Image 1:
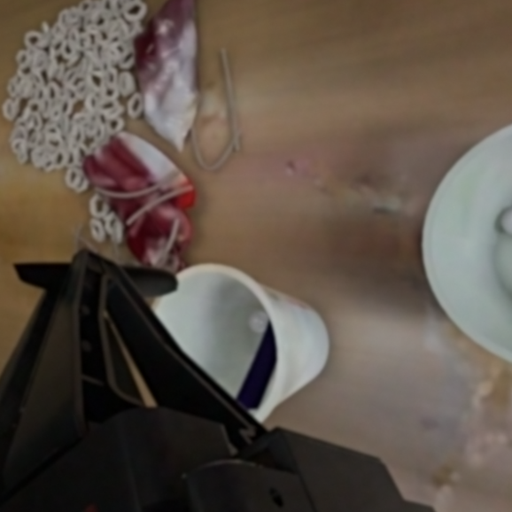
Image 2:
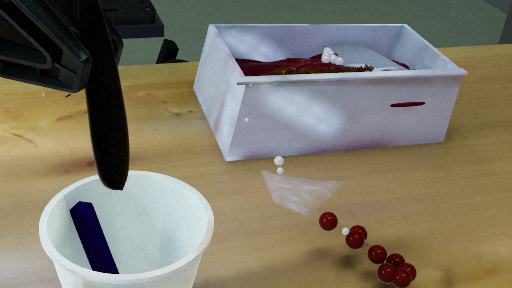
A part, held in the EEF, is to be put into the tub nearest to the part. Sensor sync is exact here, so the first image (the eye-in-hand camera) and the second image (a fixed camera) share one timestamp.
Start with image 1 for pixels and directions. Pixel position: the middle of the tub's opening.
(207, 349)

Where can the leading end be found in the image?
(173, 285)

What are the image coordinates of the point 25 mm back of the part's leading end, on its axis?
(131, 282)

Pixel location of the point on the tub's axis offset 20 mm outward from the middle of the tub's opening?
(178, 352)

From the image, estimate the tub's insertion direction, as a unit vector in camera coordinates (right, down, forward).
[0.65, 0.08, 0.75]

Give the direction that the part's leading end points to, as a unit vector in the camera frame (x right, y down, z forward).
[0.58, 0.09, 0.81]

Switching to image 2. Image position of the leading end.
(116, 187)

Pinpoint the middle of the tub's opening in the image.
(128, 219)

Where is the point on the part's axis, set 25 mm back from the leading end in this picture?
(108, 129)

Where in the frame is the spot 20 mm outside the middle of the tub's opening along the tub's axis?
(128, 181)

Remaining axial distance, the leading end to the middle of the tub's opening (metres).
0.0380 m

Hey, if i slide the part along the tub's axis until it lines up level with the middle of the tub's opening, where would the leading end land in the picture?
(118, 265)

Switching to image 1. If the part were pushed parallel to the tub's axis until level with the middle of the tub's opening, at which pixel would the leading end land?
(229, 287)

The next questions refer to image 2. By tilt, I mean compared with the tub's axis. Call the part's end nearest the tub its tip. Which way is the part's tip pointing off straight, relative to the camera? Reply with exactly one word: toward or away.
away

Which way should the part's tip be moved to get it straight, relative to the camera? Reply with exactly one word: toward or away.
toward

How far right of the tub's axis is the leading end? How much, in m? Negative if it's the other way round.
-0.0044

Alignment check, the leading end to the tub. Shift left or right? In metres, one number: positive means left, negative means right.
-0.0044

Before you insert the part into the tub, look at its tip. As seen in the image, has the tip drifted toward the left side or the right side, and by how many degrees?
The right side, 5 degrees

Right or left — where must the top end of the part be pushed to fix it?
It must be pushed to the right.

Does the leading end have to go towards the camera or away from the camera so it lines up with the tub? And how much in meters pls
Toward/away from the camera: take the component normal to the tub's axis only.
0.0288 m away

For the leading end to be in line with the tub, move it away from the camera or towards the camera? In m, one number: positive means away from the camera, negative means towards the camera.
0.0288
